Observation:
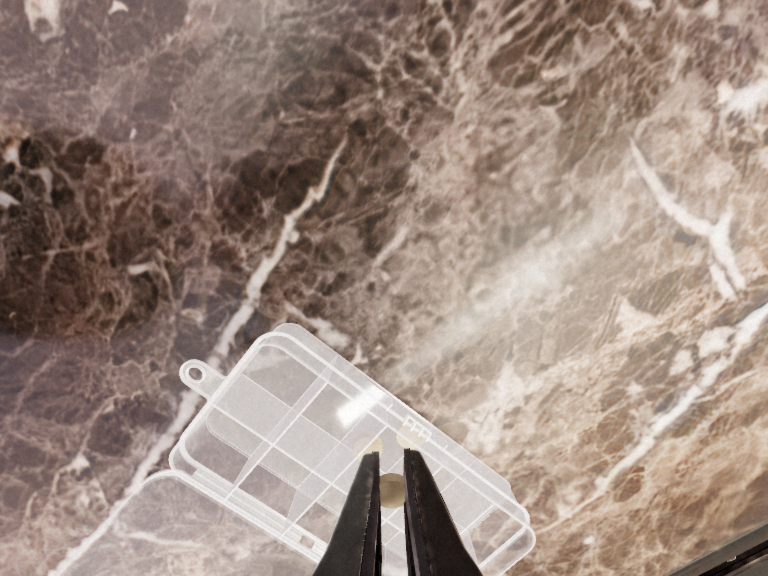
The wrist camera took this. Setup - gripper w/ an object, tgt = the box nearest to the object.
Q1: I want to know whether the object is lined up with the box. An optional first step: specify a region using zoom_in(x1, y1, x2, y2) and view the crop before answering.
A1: zoom_in(300, 350, 500, 550)
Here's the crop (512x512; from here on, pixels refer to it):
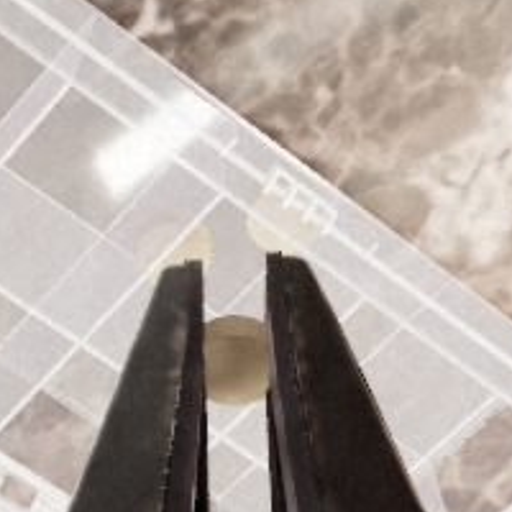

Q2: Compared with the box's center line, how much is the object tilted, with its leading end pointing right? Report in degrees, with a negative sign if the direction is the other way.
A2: 0
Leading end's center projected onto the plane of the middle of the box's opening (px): (233, 319)
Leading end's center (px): (234, 338)
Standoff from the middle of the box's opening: 3 mm
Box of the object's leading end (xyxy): [189, 304, 278, 371]

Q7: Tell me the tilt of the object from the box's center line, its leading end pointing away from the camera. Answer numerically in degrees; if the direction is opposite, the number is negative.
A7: -5

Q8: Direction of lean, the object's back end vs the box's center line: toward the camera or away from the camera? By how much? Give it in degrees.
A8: Away, 5°
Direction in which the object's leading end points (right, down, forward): [0.00, -0.29, 0.96]
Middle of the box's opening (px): (222, 319)
